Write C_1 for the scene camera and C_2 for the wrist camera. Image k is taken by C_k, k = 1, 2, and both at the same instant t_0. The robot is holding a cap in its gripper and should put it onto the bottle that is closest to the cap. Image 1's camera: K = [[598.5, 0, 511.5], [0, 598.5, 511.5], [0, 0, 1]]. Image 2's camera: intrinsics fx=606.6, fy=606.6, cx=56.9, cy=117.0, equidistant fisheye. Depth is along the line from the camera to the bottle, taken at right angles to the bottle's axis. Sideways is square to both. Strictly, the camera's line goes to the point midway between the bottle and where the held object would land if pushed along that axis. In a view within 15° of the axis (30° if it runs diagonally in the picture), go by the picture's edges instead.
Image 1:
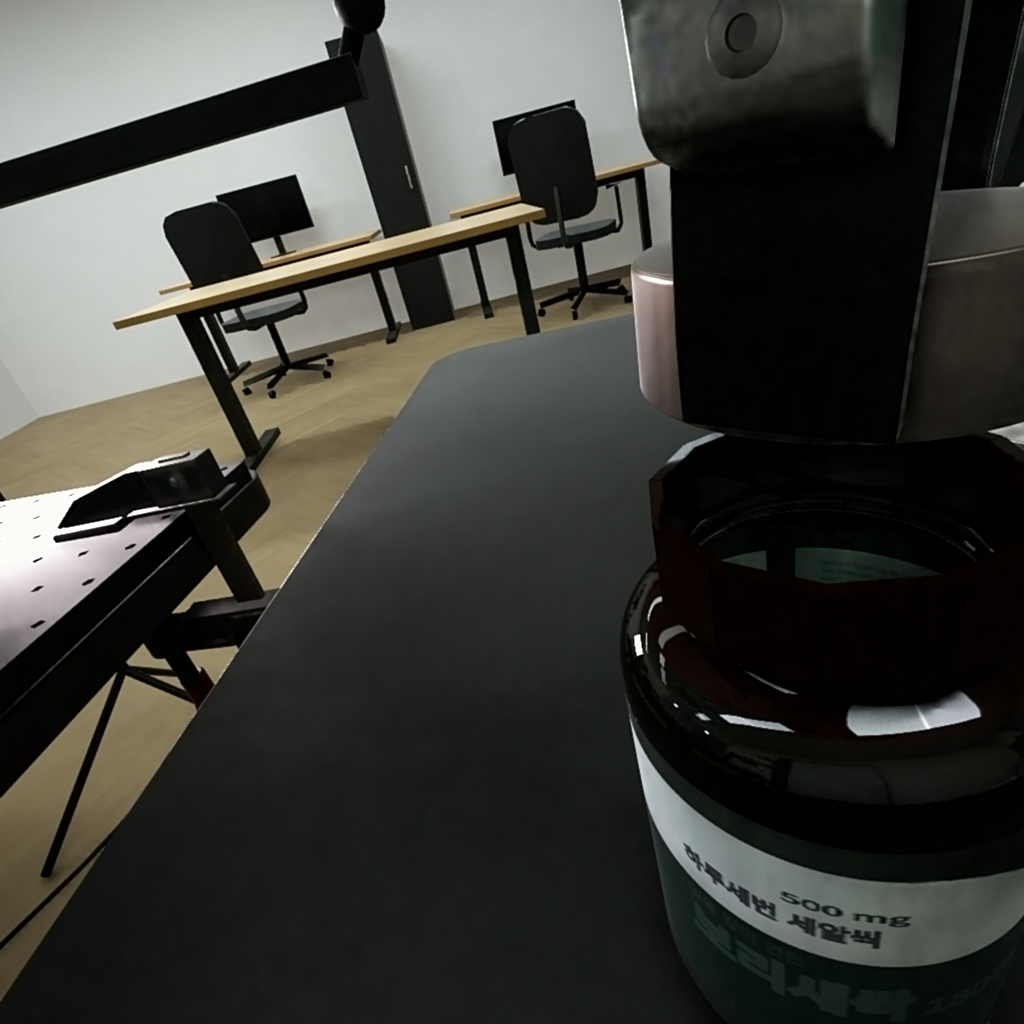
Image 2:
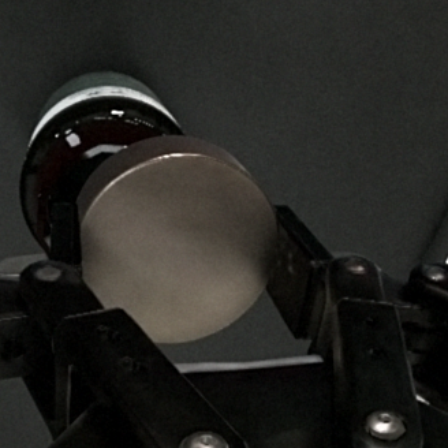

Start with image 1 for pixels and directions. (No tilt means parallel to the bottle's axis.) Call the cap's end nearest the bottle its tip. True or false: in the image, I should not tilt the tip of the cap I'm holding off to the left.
True

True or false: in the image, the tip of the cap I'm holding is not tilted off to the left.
False

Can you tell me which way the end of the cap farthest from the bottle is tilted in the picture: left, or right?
Right

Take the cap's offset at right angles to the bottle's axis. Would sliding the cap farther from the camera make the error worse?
Yes

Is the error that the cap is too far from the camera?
Yes

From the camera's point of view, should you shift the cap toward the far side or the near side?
The near side
